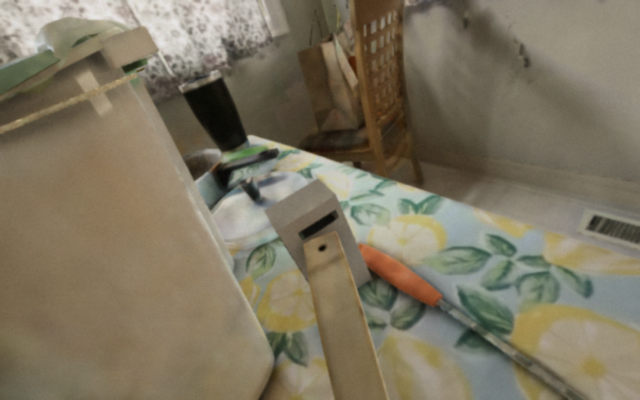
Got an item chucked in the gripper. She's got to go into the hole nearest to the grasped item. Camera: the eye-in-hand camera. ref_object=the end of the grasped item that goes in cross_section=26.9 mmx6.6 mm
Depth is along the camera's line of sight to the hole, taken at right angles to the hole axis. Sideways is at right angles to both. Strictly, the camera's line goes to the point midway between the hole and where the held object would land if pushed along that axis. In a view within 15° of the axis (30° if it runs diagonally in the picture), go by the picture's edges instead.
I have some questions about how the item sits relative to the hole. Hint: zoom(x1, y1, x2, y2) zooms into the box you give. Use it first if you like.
zoom(250, 190, 420, 360)
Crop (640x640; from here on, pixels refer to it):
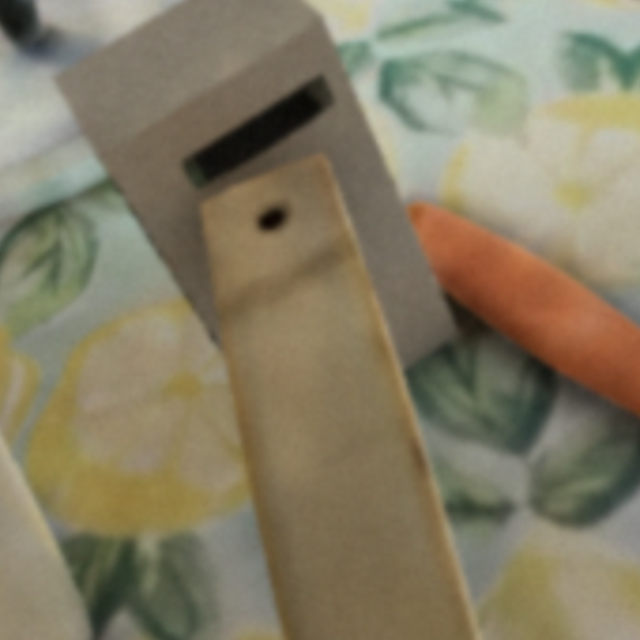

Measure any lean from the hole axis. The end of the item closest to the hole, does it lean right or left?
It leans right.

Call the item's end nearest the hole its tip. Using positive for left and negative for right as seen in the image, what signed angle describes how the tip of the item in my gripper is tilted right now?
-15.2°

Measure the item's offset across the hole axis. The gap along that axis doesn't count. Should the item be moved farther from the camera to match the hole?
No

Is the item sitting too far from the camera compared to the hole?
Yes
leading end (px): (263, 184)
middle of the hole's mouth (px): (260, 133)
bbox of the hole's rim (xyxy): [197, 86, 320, 178]
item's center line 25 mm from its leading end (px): (288, 277)
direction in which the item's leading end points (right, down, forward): [-0.18, -0.55, 0.81]
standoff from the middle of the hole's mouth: 6 mm
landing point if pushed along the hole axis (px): (251, 168)
